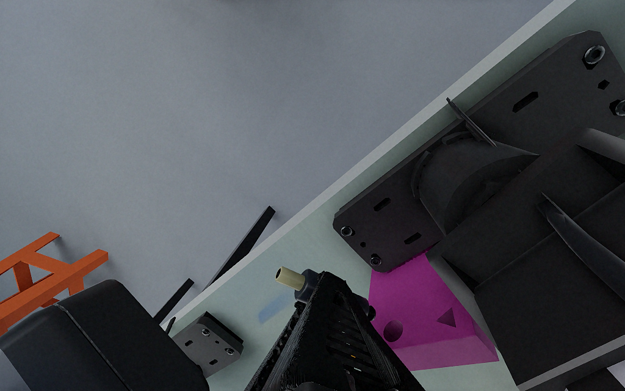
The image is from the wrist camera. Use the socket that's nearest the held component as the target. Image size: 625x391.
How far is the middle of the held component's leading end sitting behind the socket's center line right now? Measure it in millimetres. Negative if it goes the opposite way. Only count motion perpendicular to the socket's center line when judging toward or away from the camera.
-9

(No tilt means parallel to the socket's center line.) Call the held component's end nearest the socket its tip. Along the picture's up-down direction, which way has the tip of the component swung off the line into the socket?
Upward

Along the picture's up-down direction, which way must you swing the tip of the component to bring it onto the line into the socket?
Downward
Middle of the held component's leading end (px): (371, 314)
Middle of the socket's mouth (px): (393, 330)
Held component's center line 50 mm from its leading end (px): (304, 285)
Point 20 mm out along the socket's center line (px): (375, 312)
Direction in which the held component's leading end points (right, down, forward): [0.84, 0.47, 0.26]
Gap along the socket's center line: 28 mm
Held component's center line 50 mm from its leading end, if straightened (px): (319, 262)
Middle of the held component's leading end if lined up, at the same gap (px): (367, 305)
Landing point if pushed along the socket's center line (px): (399, 341)
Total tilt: 18°
